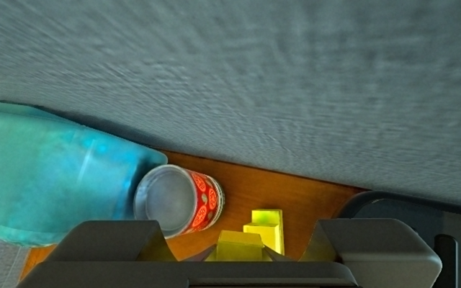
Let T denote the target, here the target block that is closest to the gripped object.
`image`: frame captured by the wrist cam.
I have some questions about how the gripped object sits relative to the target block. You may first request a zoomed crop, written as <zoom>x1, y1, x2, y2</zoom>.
<zoom>210, 178, 320, 288</zoom>
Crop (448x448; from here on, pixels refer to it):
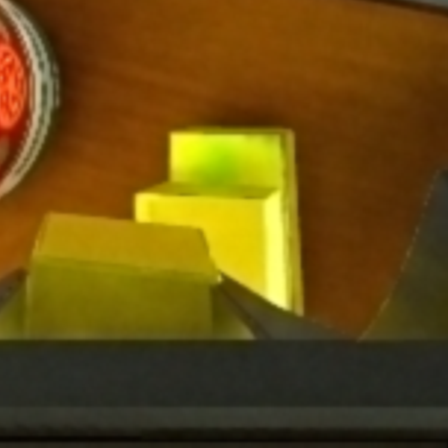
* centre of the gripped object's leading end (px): (117, 300)
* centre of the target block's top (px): (201, 272)
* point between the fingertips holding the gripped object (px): (108, 289)
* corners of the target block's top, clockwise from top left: (133, 191), (267, 196), (275, 360), (134, 348)
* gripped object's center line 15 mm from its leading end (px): (118, 331)
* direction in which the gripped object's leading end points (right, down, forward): [0.04, 0.15, 0.99]

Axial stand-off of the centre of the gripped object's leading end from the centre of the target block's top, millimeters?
Can't tell exactly from nearly end-on: roughly 25 to 46 mm. A look from the side would settle it.
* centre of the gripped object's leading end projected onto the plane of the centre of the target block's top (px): (155, 271)

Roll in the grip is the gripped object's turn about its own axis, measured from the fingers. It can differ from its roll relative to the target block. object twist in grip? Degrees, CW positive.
+7°

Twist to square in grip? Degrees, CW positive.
-7°

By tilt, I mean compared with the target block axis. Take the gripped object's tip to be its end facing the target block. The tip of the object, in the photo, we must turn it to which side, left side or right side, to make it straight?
right

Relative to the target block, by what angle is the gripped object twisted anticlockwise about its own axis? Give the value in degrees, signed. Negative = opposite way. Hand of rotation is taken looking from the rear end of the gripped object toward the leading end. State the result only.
-7

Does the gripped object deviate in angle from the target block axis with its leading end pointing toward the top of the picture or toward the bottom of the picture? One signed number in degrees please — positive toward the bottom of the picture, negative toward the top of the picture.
-7

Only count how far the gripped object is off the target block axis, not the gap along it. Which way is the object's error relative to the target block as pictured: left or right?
Left
